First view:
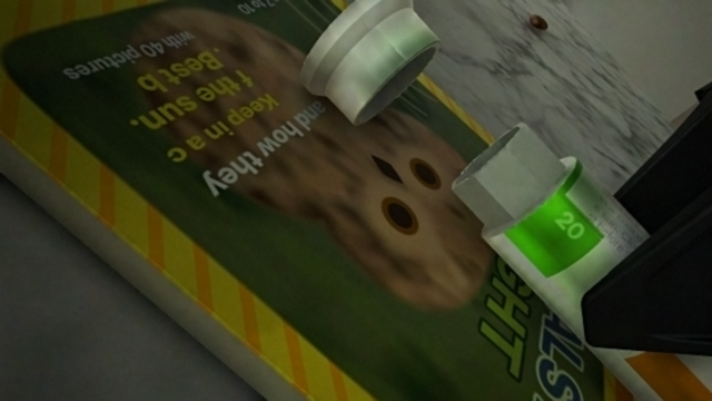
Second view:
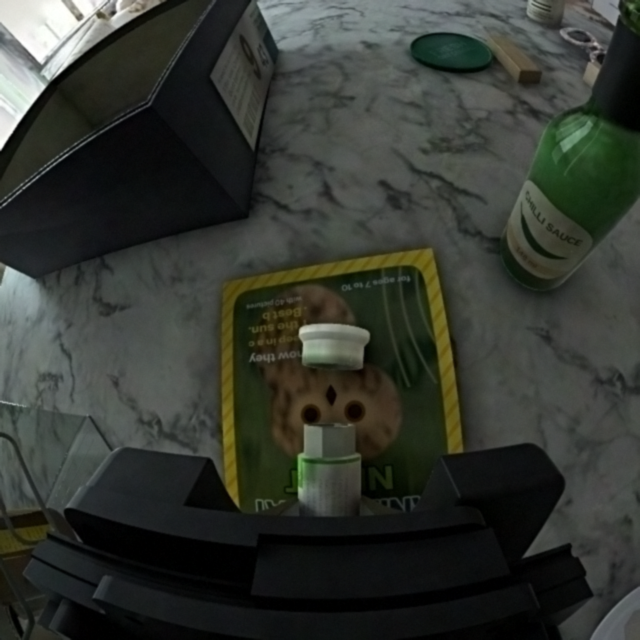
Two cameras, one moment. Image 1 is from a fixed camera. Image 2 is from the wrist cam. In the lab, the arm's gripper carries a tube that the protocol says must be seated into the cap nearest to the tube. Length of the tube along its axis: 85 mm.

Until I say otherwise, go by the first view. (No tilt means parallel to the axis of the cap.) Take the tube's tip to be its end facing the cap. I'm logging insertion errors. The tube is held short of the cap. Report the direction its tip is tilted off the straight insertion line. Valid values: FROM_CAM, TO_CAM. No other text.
TO_CAM
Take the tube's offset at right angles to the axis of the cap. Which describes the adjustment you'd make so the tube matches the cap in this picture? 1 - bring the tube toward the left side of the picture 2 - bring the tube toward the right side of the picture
1
